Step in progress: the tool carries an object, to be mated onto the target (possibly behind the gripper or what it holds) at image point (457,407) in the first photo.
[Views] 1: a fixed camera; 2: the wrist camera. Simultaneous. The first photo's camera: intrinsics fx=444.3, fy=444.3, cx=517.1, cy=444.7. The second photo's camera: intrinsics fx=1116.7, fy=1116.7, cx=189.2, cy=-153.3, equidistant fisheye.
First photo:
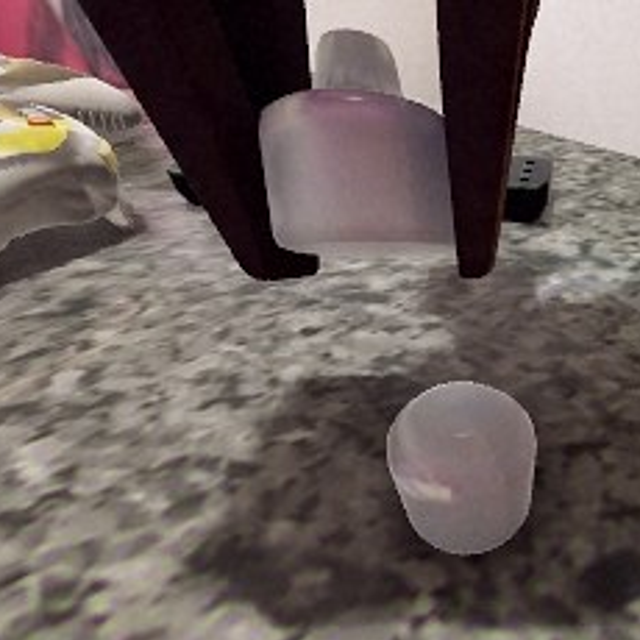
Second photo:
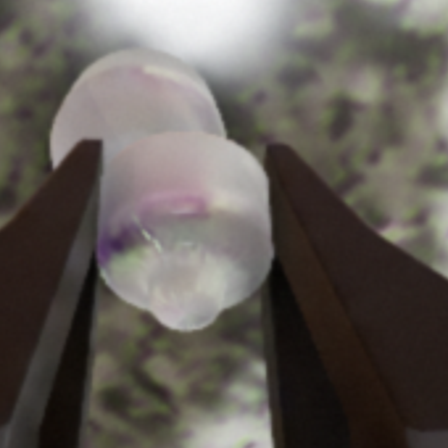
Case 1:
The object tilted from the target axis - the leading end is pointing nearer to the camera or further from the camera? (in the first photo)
Nearer
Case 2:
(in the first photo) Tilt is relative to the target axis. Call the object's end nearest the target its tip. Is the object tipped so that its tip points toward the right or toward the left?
Its tip points toward the left.
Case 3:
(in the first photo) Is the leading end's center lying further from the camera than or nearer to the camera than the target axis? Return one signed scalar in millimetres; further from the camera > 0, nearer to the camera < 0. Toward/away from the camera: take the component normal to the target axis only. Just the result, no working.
-3.7
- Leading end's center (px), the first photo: (377, 250)
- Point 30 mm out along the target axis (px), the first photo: (437, 242)
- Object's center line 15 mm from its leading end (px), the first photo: (361, 108)
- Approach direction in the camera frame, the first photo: [-0.01, 0.69, 0.73]
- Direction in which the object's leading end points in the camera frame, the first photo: [0.02, 0.94, 0.33]
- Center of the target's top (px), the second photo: (136, 164)
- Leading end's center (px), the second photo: (183, 191)
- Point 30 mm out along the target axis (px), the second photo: (131, 224)
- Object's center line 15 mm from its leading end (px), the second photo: (185, 276)
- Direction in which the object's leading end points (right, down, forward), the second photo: [-0.02, -0.46, 0.89]
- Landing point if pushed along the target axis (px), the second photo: (180, 133)
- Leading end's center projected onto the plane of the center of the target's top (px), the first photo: (417, 427)
